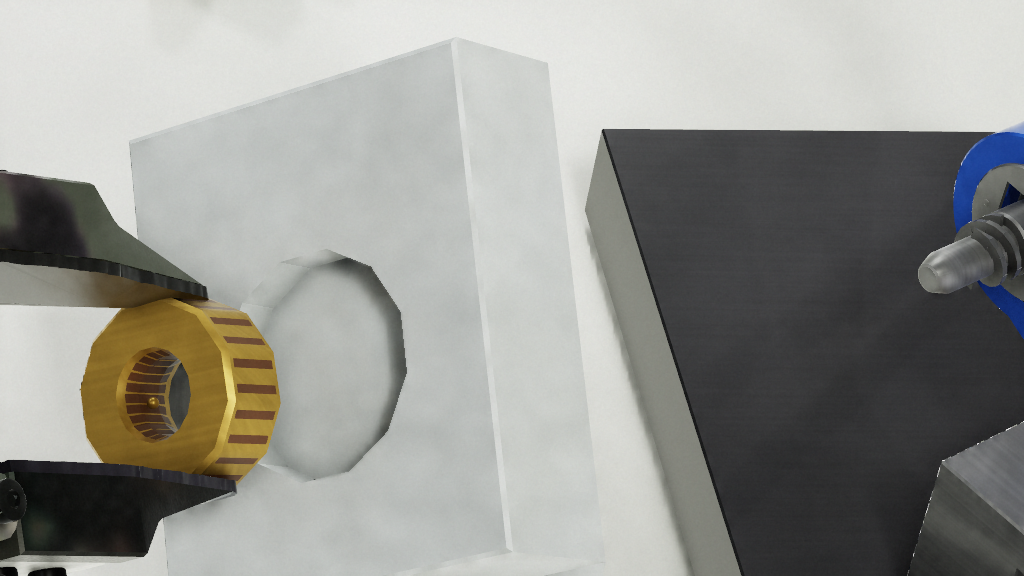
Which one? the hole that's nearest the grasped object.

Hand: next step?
Tilt the grasped object's back end 4 deg toward the top of the picture and 2 deg away from the viewer, pivoting on its leading end. Move the grasped object 7.0 mm toward the top of the picture and 14.1 mm toward the viewer. Then guide it straight in.
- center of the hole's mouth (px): (313, 365)
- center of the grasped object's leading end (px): (205, 397)
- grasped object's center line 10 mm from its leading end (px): (161, 395)
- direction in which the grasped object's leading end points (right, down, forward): [0.56, 0.05, 0.83]
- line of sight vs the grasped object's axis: 39 deg
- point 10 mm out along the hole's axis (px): (270, 358)
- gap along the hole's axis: 6.4 mm
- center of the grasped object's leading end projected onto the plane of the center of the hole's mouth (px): (233, 401)
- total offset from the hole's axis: 15.7 mm
